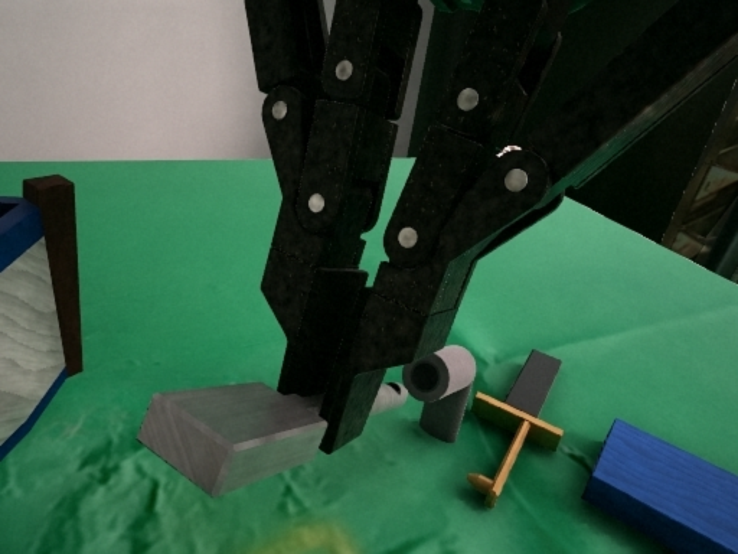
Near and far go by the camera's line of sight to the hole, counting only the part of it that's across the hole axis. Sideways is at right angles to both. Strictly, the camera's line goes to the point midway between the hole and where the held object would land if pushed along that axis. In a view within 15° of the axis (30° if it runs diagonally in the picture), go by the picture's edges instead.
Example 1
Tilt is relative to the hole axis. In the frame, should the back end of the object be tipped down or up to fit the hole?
down

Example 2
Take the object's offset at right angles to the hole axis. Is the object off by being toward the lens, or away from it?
Away from the lens, 3.0 mm.

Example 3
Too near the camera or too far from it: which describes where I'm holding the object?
Too far from it.

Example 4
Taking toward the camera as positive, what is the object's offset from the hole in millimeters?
-3.0 mm

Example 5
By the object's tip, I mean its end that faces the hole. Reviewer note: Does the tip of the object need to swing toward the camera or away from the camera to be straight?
The tip needs to swing 2.4° toward the camera.

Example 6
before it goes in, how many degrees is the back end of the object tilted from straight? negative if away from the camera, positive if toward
+2.4°

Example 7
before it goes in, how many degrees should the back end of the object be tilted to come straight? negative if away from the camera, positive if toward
-2.4°

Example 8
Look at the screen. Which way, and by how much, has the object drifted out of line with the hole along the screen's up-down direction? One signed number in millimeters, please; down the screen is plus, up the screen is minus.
+2.8 mm

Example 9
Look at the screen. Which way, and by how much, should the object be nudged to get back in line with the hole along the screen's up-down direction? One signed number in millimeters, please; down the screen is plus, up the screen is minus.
-2.8 mm
